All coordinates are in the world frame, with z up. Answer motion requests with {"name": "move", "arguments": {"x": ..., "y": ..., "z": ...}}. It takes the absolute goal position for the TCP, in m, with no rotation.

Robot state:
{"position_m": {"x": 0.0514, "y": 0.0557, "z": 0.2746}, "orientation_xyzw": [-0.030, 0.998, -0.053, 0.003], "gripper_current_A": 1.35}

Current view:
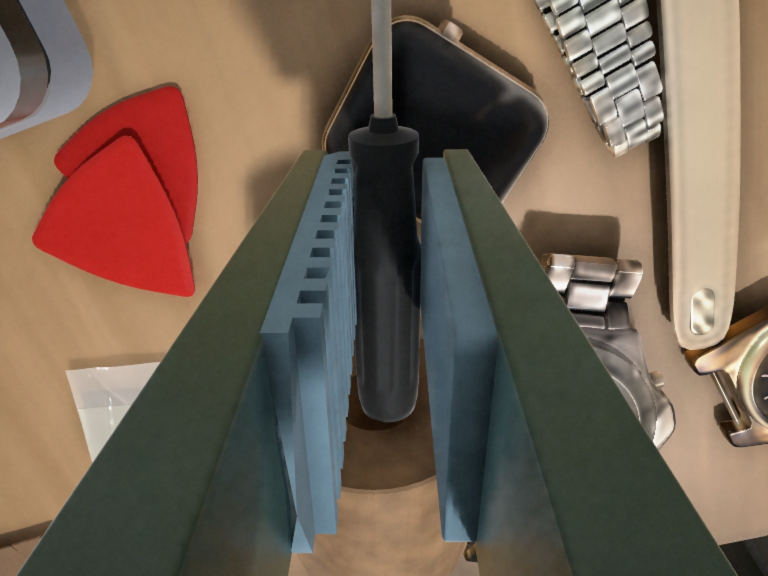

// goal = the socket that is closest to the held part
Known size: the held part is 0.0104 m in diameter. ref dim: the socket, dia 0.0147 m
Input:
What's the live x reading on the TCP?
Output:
0.0514 m
